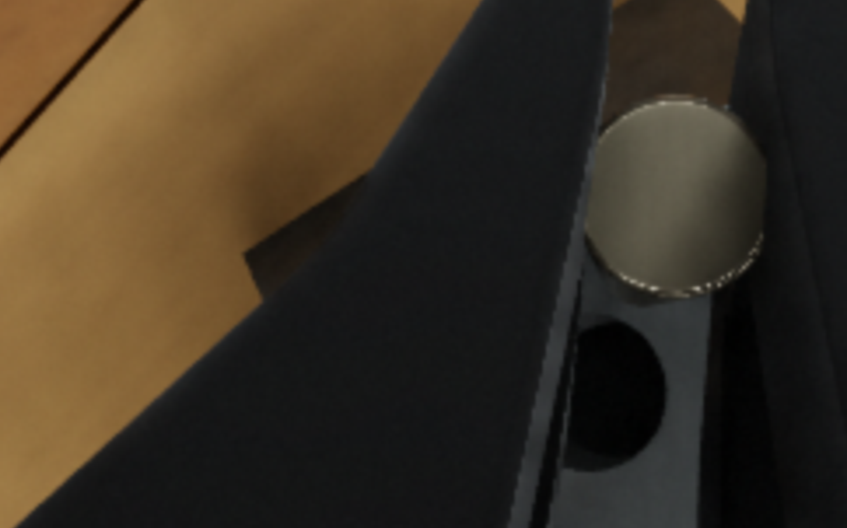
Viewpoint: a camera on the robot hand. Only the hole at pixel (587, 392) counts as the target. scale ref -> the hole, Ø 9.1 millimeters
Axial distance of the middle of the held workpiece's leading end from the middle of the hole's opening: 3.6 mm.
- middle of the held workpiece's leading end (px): [642, 261]
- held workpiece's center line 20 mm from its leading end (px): [655, 235]
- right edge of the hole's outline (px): [667, 392]
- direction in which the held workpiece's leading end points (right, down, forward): [0.02, 0.07, 1.00]
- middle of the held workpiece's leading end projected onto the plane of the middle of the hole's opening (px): [646, 264]
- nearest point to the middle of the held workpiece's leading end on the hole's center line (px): [582, 392]

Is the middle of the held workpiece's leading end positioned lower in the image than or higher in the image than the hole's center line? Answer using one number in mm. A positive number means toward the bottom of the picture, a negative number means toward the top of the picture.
-7.3

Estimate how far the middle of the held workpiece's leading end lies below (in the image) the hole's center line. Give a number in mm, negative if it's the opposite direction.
-7.3

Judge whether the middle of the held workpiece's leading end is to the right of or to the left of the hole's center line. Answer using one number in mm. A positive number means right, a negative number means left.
3.4

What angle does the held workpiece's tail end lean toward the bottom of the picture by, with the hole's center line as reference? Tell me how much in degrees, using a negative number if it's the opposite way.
-1

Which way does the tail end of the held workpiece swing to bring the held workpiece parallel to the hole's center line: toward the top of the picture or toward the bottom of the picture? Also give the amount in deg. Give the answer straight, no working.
1° down

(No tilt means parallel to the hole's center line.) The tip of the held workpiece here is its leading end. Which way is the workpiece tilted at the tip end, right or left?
Left

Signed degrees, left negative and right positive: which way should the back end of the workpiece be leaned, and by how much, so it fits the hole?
-5°

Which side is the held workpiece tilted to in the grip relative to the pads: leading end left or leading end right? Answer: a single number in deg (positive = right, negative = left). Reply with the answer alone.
1
